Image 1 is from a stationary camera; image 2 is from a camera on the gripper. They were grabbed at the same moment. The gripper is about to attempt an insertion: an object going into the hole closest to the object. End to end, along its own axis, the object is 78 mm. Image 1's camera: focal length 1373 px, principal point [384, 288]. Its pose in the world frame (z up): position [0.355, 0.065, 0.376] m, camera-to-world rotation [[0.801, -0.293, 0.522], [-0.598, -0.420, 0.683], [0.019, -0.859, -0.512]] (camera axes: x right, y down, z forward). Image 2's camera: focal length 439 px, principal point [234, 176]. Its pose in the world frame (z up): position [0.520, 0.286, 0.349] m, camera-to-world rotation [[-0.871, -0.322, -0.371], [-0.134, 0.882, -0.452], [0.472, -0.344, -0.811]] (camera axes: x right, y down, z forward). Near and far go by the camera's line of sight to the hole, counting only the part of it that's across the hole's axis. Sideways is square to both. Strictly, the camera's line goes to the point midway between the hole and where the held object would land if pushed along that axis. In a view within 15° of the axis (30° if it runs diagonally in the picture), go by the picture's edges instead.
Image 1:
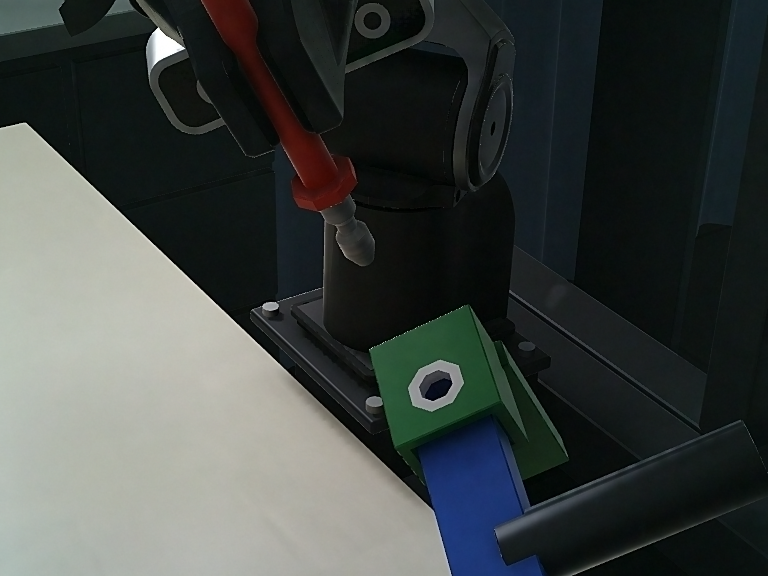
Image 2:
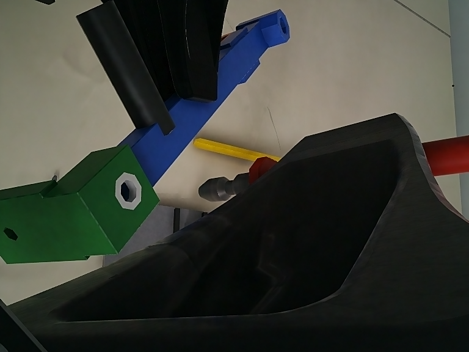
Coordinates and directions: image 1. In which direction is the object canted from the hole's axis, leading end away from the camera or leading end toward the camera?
toward
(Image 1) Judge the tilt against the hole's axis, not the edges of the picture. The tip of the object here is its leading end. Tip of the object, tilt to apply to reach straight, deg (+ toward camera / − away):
-4°
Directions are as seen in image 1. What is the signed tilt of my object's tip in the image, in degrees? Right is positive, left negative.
-5°
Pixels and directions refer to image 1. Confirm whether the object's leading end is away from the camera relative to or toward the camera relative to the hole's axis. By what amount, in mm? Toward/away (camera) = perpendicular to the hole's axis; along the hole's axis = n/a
away, 7.0 mm
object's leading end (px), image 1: [366, 260]
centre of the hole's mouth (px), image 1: [435, 385]
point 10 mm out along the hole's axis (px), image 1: [415, 357]
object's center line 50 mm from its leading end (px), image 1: [250, 46]
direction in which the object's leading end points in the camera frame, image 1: [0.36, 0.66, 0.66]
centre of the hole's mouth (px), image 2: [128, 191]
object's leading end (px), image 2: [201, 191]
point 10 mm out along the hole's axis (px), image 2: [153, 187]
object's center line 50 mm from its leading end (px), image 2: [400, 163]
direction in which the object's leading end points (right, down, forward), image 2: [-0.80, 0.13, 0.59]
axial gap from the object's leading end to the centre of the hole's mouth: 31.5 mm
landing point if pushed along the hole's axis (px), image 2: [112, 203]
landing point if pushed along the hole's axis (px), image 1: [432, 354]
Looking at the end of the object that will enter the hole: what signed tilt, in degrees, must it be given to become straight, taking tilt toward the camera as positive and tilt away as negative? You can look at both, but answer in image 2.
6°
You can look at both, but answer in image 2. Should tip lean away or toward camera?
toward
